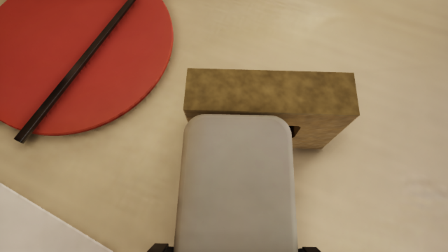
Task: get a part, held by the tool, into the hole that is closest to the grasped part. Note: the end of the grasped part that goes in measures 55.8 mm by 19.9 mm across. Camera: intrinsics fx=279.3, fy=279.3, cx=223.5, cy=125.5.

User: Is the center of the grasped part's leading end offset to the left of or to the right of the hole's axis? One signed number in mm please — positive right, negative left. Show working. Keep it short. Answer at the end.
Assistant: Leading end at (237, 120), hole at (251, 130)
Gap along the axis ≈ 3.5 mm
Pushed straight in, it lands at (237, 114)
Its miss has a component of 14.3 px left
Scale that way ≈ 1.67 px/mm
Offset = 14.3 / 1.67 = 8.6 mm
=> -8.6
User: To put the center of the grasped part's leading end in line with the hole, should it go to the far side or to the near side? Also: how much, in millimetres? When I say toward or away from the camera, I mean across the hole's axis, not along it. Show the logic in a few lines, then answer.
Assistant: Leading end at (237, 120), hole at (251, 130)
Gap along the axis ≈ 3.5 mm
Pushed straight in, it lands at (237, 114)
Its miss has a component of 16.4 px to the near side
Scale that way ≈ 0.61 px/mm
Offset = 16.4 / 0.61 = 26.9 mm
=> 26.9 mm to the far side
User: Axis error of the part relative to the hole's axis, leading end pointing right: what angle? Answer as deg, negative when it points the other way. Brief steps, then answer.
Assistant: Leading end at (237, 120)
50 mm back along its center line: (235, 214)
If it were straight, that would be at (235, 214)
The difference has a component of 0.7 px right
At about 2.04 px/mm, that's 0.7 / 2.04 = 0.3 mm
Its rear end leans asin(0.3 / 50) = 0° that way
=> 0
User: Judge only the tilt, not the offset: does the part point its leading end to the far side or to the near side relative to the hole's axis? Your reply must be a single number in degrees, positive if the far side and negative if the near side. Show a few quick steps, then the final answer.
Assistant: If it were straight, the part would be seen about 68° from end-on
It's seen about 68° from end-on
Its rear end leans 68 - 68 = 0°
=> 0
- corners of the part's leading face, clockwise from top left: (194, 112), (281, 114), (275, 126), (198, 125)
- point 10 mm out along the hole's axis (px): (251, 145)
